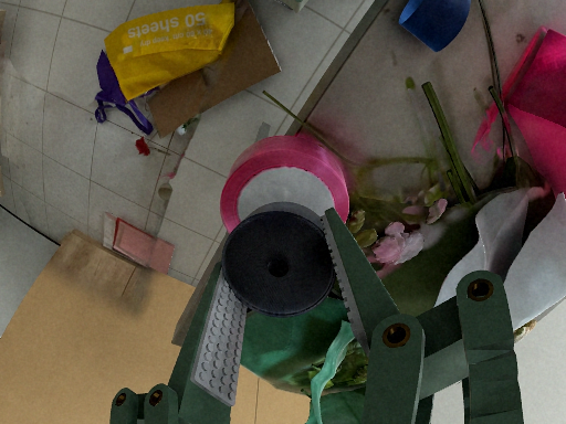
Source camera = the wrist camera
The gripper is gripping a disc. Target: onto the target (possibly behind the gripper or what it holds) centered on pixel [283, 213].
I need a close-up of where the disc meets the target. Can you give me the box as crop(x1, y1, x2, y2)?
crop(190, 120, 420, 350)
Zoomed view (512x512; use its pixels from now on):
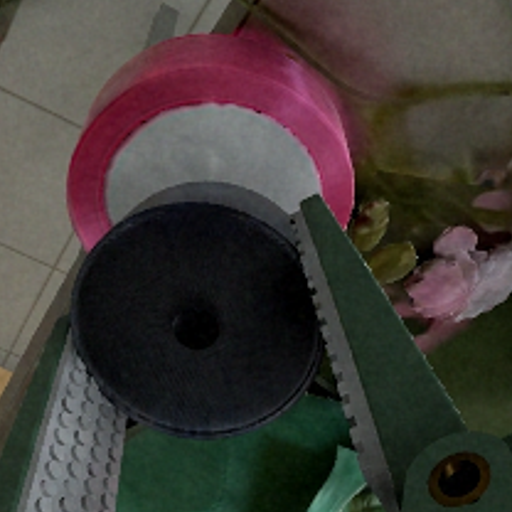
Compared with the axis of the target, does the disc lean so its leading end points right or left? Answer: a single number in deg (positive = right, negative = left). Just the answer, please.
6
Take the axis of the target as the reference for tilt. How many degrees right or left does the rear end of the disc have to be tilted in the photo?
6° right.
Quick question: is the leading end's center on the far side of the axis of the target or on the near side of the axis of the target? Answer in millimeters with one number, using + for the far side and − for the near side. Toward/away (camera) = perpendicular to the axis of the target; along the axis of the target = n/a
0
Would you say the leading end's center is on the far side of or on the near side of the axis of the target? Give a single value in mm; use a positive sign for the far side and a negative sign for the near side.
0
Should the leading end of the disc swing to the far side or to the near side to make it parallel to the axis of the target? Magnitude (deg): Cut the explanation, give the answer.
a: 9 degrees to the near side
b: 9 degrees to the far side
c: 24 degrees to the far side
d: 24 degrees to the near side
d
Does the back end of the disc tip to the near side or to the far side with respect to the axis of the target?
Near side
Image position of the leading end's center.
[208, 290]
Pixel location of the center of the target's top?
[207, 208]
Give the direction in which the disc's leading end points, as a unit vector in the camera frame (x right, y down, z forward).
[0.11, -0.20, 0.97]
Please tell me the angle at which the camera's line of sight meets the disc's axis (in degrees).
21
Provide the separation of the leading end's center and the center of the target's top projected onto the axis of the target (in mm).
31
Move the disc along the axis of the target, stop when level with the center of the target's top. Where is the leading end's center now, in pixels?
[211, 208]
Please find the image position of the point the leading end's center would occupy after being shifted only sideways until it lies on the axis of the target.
[204, 290]
